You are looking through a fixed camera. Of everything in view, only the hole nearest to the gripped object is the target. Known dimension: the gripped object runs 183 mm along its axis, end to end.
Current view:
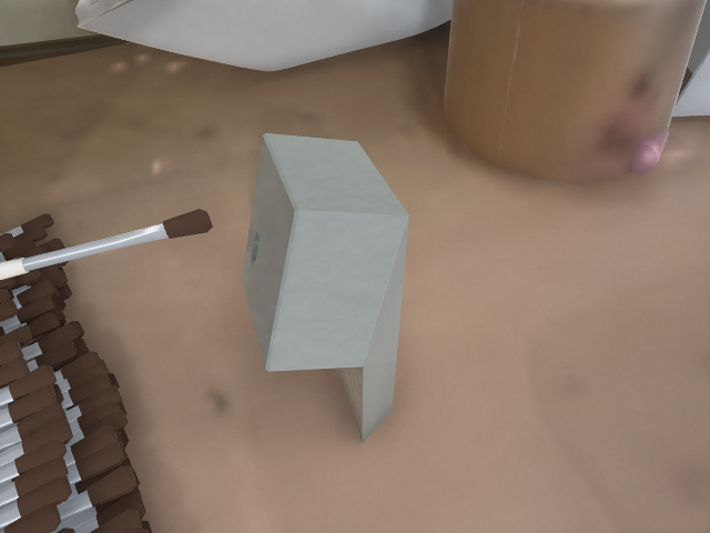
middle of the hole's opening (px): (255, 248)
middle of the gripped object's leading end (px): (209, 219)
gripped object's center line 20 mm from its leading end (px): (121, 241)
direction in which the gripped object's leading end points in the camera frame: [0.96, -0.25, 0.10]
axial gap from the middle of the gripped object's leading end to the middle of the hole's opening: 9.0 mm
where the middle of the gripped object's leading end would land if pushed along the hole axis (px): (249, 220)
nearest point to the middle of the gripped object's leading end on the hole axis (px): (213, 247)
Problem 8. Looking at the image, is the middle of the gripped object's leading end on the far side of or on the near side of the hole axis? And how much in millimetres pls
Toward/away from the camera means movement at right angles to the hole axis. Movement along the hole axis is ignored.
6.6 mm to the far side
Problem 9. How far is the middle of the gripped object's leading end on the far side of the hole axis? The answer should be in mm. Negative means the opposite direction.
6.6
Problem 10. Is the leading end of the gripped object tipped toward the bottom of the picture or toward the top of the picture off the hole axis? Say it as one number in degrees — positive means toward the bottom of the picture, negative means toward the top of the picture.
-16
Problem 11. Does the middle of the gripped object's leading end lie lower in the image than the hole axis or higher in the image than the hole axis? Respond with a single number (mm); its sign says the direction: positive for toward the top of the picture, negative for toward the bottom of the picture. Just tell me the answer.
6.2
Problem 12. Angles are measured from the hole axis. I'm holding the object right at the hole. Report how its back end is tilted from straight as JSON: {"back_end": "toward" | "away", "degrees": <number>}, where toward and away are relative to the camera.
{"back_end": "away", "degrees": 14}
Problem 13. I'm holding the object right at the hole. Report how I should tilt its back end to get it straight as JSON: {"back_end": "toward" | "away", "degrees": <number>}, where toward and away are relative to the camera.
{"back_end": "toward", "degrees": 14}
